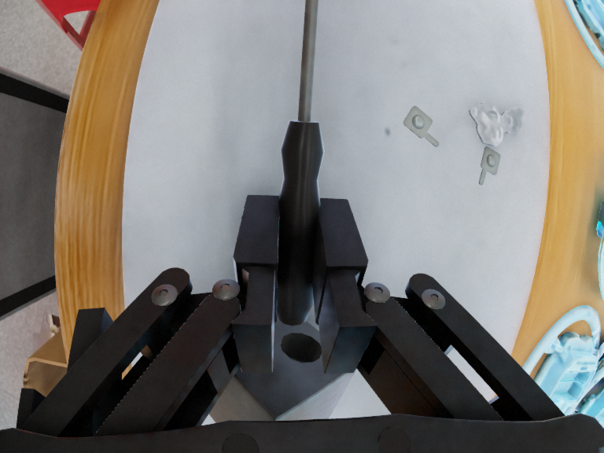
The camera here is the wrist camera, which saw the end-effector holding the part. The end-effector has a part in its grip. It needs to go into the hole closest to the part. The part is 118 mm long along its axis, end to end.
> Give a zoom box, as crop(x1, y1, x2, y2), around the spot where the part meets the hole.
crop(160, 180, 410, 430)
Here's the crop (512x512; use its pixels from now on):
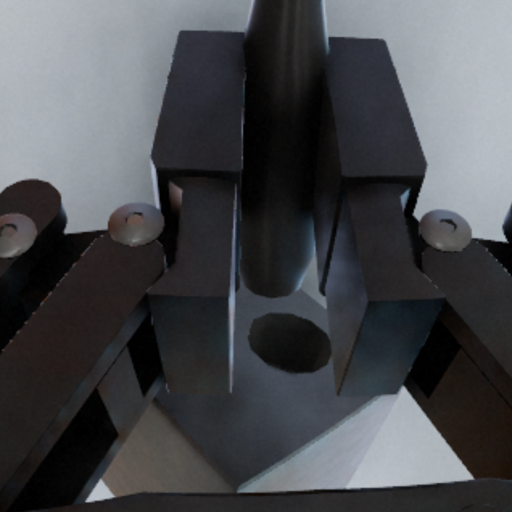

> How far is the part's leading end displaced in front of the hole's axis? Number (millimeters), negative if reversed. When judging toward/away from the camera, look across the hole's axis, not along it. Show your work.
Leading end at (271, 283), hole at (290, 341)
Gap along the axis ≈ 11.0 mm
Pushed straight in, it lands at (253, 342)
Its miss has a component of 11.9 px toward the viewer
Scale that way ≈ 4.58 px/mm
Offset = 11.9 / 4.58 = 2.6 mm
Final answer: 2.6

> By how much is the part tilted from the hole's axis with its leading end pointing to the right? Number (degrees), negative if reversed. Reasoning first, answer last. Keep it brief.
Leading end at (271, 283)
30 mm back along its center line: (284, 69)
If it were straight, that would be at (336, 69)
The difference has a component of 48.0 px to the left
At about 9.21 px/mm, that's 48.0 / 9.21 = 5.2 mm
Its back end leans asin(5.2 / 30) = 10° that way, so its leading end points to the right
Final answer: 10

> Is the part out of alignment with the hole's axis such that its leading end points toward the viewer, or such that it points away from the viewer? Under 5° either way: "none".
Away
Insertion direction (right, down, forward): [-0.25, 0.91, 0.33]
